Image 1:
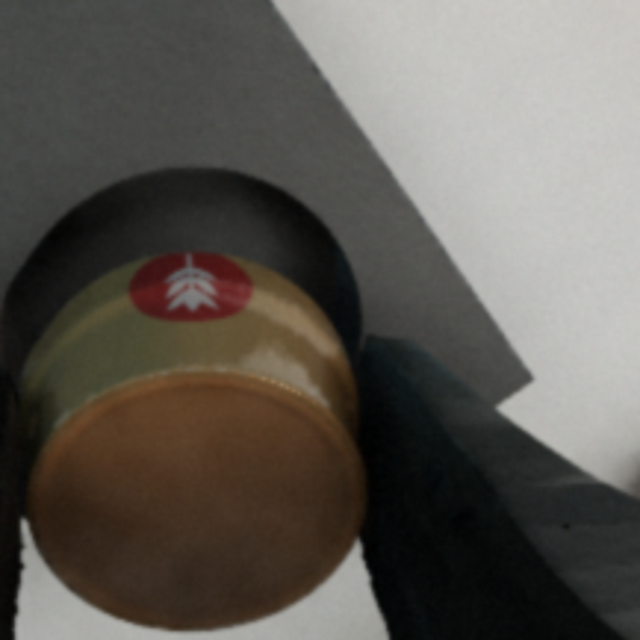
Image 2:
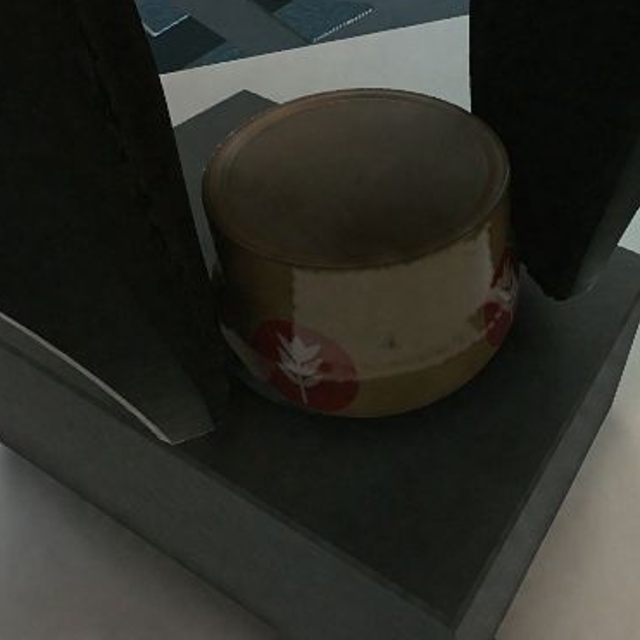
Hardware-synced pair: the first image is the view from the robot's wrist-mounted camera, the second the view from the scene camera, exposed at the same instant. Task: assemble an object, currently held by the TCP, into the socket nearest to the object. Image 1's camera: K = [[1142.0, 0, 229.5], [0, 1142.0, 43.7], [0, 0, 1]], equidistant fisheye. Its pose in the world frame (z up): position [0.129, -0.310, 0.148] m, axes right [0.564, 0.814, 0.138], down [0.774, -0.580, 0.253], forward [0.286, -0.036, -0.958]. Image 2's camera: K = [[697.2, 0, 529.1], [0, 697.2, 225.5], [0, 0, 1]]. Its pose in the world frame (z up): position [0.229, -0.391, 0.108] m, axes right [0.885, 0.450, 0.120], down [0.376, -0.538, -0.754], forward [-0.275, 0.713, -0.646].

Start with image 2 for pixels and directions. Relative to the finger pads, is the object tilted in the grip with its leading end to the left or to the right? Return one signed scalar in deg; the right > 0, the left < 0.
0
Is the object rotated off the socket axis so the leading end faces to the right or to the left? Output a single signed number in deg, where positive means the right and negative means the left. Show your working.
Leading end at (376, 298)
20 mm back along its center line: (362, 173)
If it were straight, that would be at (372, 172)
The difference has a component of 10.0 px to the left
At about 9.41 px/mm, that's 10.0 / 9.41 = 1.1 mm
Its back end leans asin(1.1 / 20) = 3° that way, so its leading end points to the right
Final answer: +3
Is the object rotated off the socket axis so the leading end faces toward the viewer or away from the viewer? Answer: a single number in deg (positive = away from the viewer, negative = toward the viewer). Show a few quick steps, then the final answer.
Leading end at (376, 298)
20 mm back along its center line: (362, 173)
If it were straight, that would be at (372, 172)
The difference has a component of 1.0 px toward the viewer
At about 5.51 px/mm, that's 1.0 / 5.51 = 0.2 mm
Its back end leans asin(0.2 / 20) = 1° that way, so its leading end points away from the viewer
Final answer: +1
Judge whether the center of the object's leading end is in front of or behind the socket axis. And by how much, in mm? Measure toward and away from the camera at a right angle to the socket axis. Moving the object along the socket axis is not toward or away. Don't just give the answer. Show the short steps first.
Image 2: leading end at (376, 298), socket at (365, 288)
Image 1: leading end at (186, 394), socket at (183, 338)
Let g be the gap along the axis, d the offset away from image 2's camera, and s the offset to the right in image 2
s ≈ 1.4 mm
In image 2 it looks -1.3 mm out along the axis: 0.69 g + 0.72 d - 0.01 s = -1.3
In image 1 it looks 6.2 mm out along the axis: 0.5 g - 0.78 d + 0.38 s = 6.2
Solving: g = 3.4 mm, d = -5.1 mm
Final answer: in front, 5.1 mm
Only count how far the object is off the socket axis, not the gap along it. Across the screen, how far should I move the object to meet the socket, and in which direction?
1.4 mm to the left
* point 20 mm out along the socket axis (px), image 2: (359, 169)
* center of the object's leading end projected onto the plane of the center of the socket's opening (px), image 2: (377, 315)
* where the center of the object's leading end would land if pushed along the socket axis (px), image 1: (183, 379)
